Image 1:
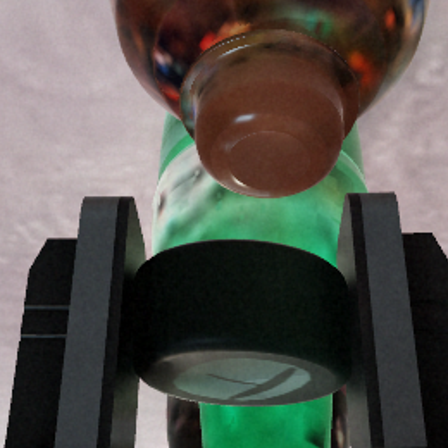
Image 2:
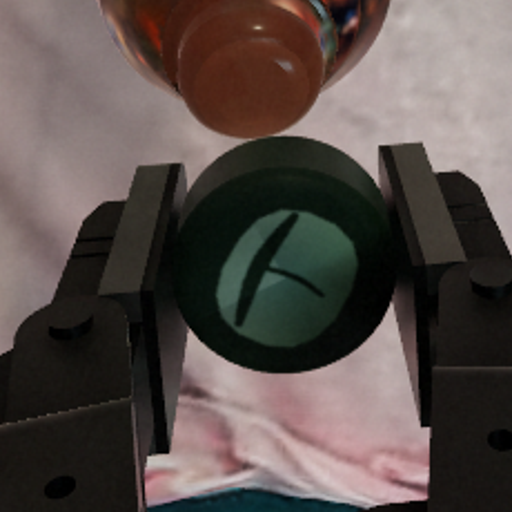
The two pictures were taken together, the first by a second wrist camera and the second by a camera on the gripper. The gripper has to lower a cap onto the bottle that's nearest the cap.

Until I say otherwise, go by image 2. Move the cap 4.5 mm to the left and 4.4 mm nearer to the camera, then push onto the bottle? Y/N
No. Swing the cap's tail end 16 deg further from the camera, pivoting on its leading end. Then make that move, and slide it straight on.

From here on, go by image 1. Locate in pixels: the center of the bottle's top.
(269, 161)

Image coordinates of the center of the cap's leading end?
(240, 277)

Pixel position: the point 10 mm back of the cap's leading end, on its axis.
(240, 342)

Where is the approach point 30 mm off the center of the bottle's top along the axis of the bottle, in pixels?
(270, 301)

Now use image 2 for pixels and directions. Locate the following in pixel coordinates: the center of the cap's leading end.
(286, 226)

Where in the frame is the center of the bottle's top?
(251, 91)

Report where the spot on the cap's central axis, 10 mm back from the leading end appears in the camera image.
(287, 259)

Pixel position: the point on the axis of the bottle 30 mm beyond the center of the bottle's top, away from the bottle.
(254, 209)

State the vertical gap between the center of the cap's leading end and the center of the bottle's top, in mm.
29.1

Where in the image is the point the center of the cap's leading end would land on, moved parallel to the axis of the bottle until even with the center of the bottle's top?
(278, 111)

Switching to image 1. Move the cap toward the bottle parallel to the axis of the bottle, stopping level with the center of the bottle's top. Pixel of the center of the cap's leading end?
(243, 141)
